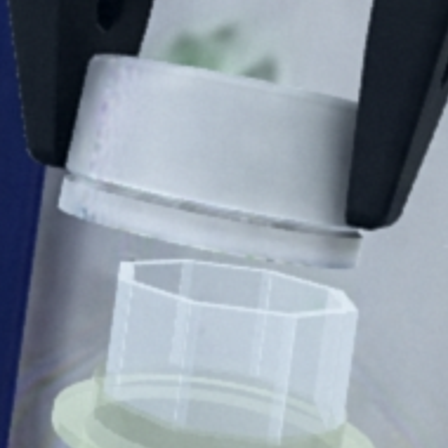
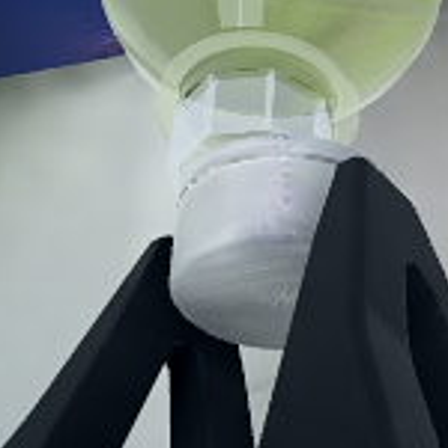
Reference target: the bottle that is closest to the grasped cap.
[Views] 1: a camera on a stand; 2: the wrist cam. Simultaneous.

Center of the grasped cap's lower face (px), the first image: (207, 234)
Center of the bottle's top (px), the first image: (234, 285)
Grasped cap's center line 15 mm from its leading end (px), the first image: (235, 90)
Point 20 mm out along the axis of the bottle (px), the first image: (261, 84)
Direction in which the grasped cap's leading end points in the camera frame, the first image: [-0.19, 0.98, -0.03]
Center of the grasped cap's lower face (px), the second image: (286, 203)
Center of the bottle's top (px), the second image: (251, 180)
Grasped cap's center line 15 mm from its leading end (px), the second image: (283, 293)
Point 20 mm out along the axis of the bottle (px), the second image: (242, 293)
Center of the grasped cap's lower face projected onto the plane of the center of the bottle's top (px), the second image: (287, 182)
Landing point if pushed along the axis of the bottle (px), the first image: (202, 273)
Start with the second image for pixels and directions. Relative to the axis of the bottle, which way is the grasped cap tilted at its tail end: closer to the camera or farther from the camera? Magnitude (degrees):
Farther, 5°
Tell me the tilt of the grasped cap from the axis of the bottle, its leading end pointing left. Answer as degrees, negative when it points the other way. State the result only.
0
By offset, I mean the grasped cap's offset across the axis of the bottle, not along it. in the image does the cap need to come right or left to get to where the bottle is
left
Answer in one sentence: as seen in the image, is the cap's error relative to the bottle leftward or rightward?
Its error is rightward.
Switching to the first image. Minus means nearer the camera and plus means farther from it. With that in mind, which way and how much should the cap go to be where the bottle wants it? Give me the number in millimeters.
-4.1 mm
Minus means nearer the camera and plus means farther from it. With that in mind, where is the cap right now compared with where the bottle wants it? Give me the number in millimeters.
+4.1 mm
